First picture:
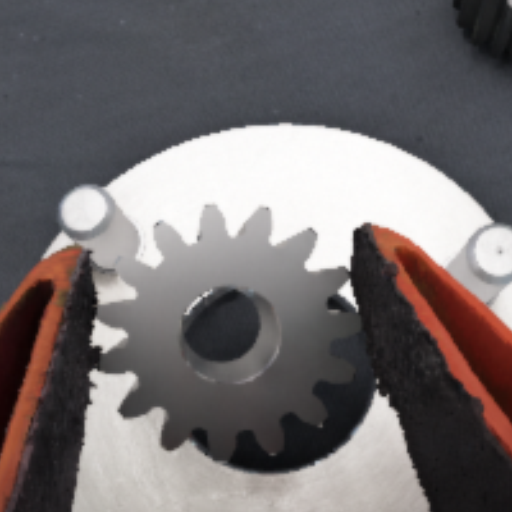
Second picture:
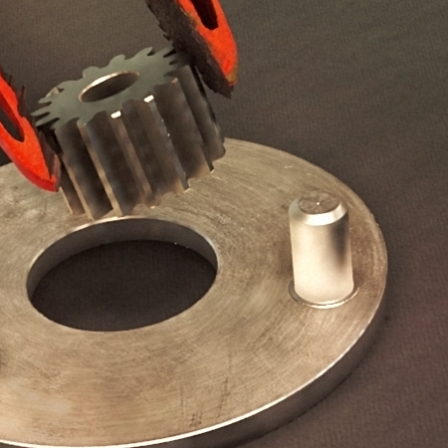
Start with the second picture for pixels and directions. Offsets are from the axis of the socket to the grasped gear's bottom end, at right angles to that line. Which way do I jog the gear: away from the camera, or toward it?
away
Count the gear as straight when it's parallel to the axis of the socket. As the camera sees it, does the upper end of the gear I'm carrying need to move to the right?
Yes
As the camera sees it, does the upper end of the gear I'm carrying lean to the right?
No
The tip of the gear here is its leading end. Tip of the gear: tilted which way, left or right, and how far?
14° to the right
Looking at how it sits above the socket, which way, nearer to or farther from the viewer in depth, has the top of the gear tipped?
Away from the viewer
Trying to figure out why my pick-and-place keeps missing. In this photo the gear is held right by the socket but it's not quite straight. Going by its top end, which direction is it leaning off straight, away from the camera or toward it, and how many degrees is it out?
Away from the camera, 10°
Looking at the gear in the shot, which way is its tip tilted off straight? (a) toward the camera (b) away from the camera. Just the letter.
a
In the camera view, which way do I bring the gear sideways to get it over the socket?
To the left
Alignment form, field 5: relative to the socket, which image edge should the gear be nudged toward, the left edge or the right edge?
Left edge
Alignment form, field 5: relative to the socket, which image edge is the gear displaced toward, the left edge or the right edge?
Right edge
